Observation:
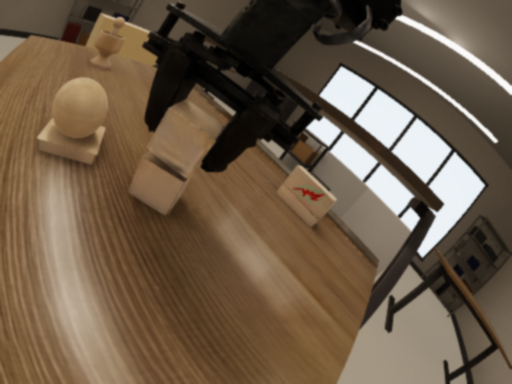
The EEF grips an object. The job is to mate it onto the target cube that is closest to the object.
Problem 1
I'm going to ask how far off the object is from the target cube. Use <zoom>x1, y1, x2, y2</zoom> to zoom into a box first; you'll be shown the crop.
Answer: <zoom>120, 70, 230, 180</zoom>
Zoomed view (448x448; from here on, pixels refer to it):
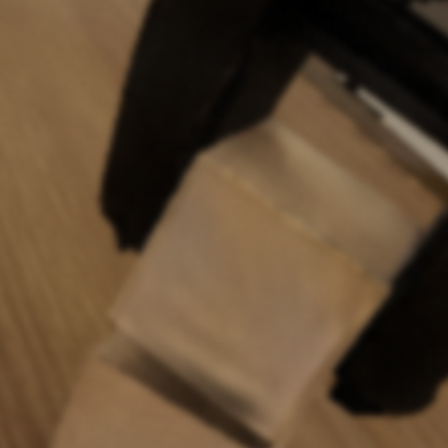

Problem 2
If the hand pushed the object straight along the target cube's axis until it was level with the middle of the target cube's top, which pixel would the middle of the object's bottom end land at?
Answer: x=211, y=370

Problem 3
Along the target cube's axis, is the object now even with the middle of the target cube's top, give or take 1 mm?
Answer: no

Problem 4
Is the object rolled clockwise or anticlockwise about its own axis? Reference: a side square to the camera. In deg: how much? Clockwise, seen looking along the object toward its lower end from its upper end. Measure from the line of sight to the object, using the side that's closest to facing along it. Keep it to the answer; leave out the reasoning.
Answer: 7° clockwise

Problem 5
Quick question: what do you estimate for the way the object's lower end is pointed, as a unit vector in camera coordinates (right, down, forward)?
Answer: [-0.63, 0.65, 0.43]

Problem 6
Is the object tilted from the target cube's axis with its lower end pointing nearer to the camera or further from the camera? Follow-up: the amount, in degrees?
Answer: 4° further

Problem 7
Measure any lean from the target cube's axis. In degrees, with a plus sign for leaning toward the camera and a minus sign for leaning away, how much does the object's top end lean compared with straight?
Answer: +4°

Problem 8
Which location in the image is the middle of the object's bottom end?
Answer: x=225, y=342

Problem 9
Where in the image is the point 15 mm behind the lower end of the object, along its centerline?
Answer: x=273, y=266

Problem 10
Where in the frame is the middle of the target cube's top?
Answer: x=211, y=368

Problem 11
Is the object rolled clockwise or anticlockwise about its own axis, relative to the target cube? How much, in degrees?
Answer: 1° anticlockwise

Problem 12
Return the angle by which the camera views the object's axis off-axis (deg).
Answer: 60

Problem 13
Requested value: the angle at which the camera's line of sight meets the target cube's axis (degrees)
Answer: 62

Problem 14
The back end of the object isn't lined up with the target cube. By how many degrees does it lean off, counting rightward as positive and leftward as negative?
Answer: +5°
